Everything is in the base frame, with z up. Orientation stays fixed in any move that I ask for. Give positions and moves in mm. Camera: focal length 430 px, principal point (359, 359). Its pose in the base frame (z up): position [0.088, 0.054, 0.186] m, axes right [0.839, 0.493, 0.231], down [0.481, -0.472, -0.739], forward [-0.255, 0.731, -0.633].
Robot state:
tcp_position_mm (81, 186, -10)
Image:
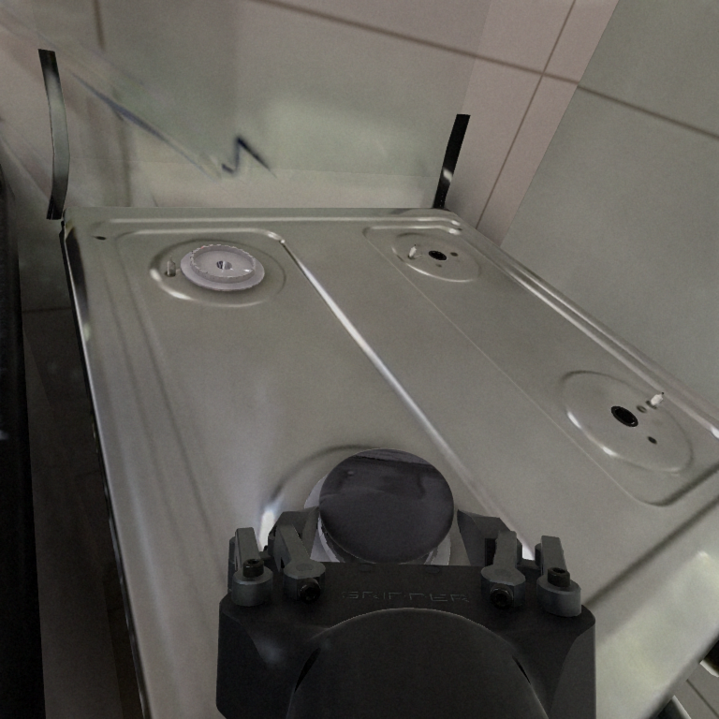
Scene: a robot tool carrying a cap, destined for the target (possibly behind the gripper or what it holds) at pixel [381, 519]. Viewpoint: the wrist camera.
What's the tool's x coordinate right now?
81
